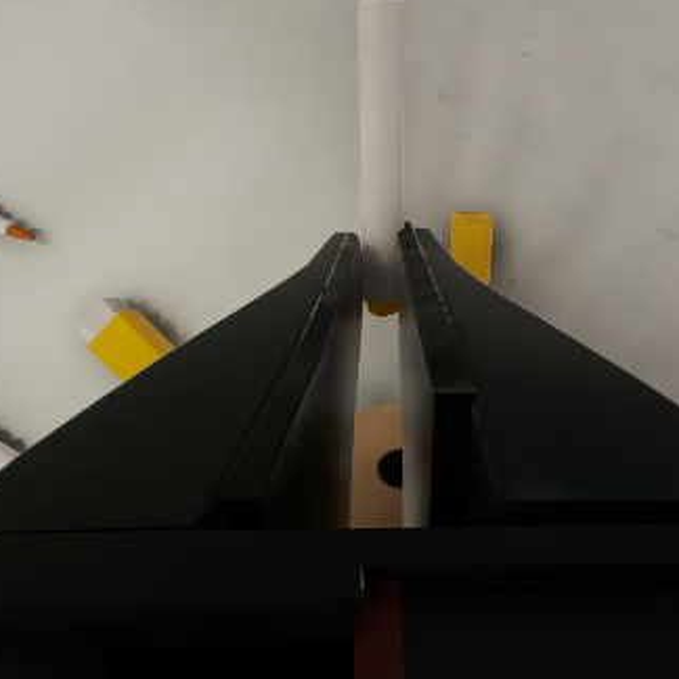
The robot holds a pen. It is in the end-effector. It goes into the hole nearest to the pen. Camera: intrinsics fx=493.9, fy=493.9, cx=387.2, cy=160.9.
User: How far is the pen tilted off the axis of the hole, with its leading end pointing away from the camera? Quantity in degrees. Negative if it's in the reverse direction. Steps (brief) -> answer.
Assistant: If it were straight, the pen would be seen about 61° from end-on
It's seen about 58° from end-on
Its rear end leans 61 - 58 = 3° closer to the camera, so its leading end points farther from the camera
Answer: 3
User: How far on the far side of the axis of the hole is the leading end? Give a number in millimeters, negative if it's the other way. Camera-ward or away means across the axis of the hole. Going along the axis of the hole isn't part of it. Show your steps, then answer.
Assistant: Leading end at [383, 309], hole at [401, 467]
Gap along the axis ≈ 34.6 mm
Pushed straight in, it lands at [385, 439]
Its miss has a component of 28.2 px farther from the camera
Scale that way ≈ 3.43 px/mm
Offset = 28.2 / 3.43 = 8.2 mm
Answer: 8.2
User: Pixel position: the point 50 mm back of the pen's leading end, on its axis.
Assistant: [382, 86]
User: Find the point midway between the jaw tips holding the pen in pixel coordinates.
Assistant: [383, 295]
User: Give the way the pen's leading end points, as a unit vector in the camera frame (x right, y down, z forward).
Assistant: [0.00, 0.97, 0.26]
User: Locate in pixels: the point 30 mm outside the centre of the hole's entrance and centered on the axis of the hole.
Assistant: [400, 349]
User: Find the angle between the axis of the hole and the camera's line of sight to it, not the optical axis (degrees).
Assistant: 45°
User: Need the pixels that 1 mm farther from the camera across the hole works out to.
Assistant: 3.7
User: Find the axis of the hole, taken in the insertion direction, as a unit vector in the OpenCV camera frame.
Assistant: [0.01, 0.98, 0.22]
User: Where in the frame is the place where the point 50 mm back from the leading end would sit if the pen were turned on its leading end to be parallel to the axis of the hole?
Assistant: [379, 85]
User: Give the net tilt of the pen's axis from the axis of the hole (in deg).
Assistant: 2°
